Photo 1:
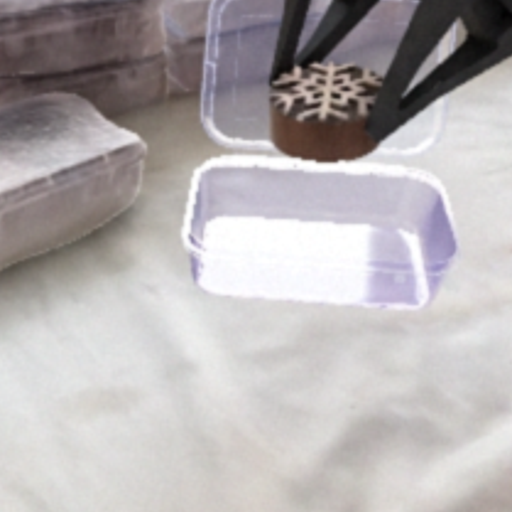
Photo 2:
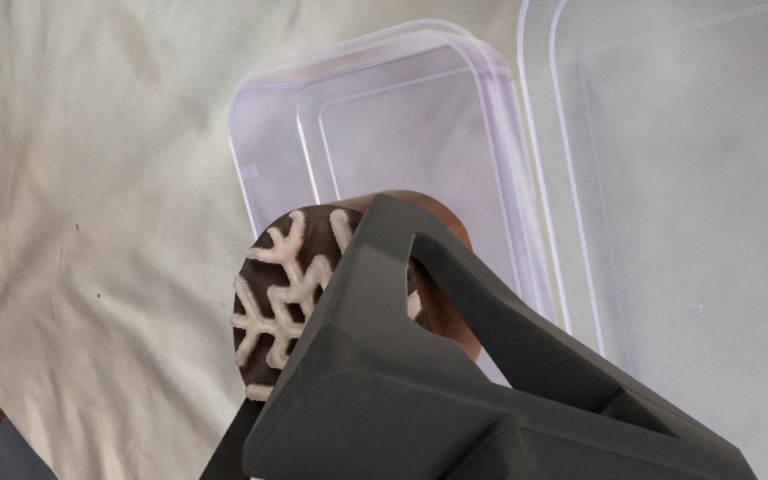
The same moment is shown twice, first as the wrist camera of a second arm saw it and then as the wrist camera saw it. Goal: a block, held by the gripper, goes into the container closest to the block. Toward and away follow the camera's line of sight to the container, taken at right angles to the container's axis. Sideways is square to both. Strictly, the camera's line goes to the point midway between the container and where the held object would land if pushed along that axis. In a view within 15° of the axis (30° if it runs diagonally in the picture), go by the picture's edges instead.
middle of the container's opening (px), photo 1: (320, 205)
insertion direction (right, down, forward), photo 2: [0.50, -0.28, 0.82]
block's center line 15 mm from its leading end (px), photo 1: (325, 106)
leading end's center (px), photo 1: (324, 134)
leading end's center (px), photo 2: (389, 304)
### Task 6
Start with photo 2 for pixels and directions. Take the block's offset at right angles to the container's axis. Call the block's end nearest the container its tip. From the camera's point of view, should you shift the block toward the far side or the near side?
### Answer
The far side
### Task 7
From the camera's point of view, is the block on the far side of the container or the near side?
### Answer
The near side
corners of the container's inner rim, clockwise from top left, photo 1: (203, 155), (436, 170), (462, 265), (186, 245)
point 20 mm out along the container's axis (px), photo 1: (326, 169)
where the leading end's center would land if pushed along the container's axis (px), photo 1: (315, 183)
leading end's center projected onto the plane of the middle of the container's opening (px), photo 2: (438, 269)
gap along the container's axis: 27.4 mm
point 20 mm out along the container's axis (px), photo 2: (340, 303)
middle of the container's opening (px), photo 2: (377, 279)
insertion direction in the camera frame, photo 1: [0.00, 0.67, 0.75]
